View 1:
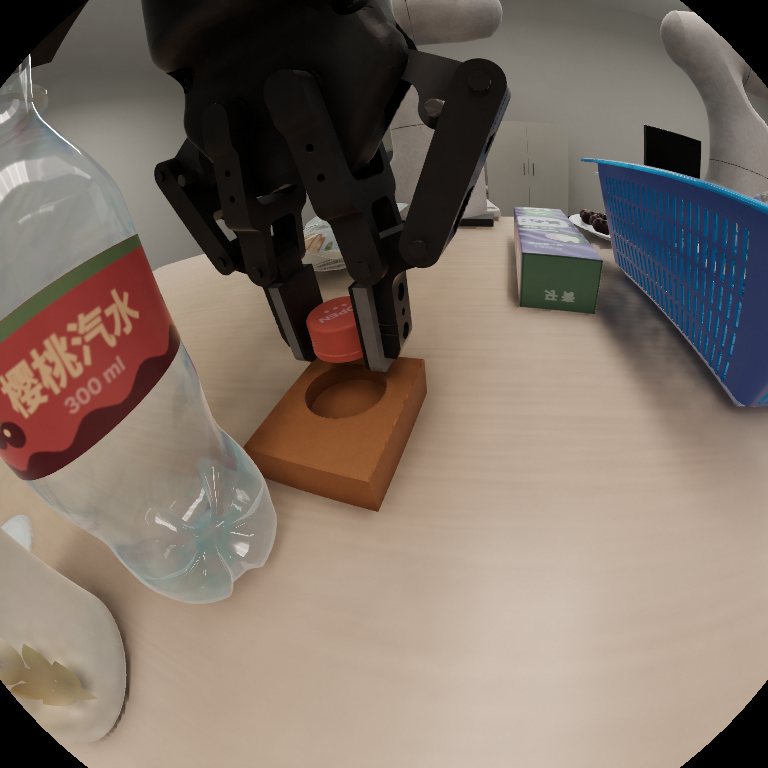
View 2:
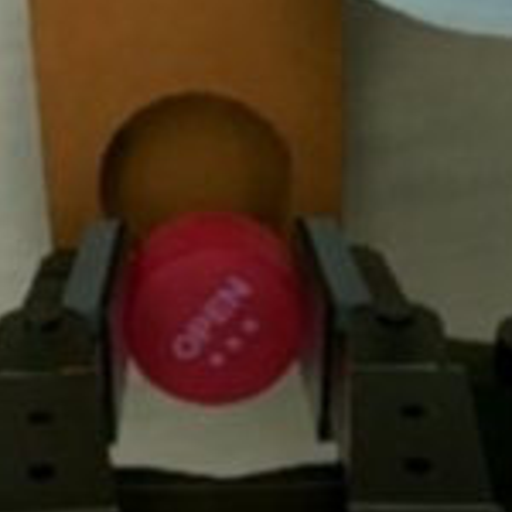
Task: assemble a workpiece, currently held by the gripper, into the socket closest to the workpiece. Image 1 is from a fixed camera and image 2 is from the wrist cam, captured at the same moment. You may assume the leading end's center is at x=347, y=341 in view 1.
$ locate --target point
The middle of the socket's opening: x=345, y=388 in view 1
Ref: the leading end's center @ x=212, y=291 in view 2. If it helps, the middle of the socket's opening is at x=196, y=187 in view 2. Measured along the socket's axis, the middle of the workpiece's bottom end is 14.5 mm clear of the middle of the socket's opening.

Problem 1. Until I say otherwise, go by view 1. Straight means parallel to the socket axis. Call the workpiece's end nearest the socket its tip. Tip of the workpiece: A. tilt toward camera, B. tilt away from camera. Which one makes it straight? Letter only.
A
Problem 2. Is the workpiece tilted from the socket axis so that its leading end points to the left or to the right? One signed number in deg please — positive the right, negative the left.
1
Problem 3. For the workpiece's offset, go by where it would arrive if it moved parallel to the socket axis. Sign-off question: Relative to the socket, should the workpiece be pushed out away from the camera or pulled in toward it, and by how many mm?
In toward the camera, 12.1 mm
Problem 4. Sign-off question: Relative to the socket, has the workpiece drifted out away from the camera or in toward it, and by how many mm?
Out away from the camera, 12.1 mm
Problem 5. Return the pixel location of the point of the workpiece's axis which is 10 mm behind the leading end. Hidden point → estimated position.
x=342, y=321
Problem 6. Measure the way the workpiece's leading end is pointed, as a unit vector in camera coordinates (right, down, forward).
[0.15, 0.74, 0.65]
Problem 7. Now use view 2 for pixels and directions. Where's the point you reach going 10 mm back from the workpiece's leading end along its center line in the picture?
x=213, y=318
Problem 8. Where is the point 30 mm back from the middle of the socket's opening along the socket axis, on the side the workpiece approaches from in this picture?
x=199, y=261
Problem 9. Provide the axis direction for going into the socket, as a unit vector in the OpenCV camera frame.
[-0.02, -0.28, 0.96]
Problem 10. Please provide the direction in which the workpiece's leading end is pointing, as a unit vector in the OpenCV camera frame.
[-0.01, -0.23, 0.97]
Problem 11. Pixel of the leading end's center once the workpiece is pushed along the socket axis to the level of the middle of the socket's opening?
x=209, y=254
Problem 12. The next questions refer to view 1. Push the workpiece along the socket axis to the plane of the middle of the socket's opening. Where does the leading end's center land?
x=354, y=369
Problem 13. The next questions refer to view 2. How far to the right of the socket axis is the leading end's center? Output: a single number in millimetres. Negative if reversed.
1.7
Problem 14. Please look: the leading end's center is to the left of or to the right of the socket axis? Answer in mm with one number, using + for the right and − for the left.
1.7
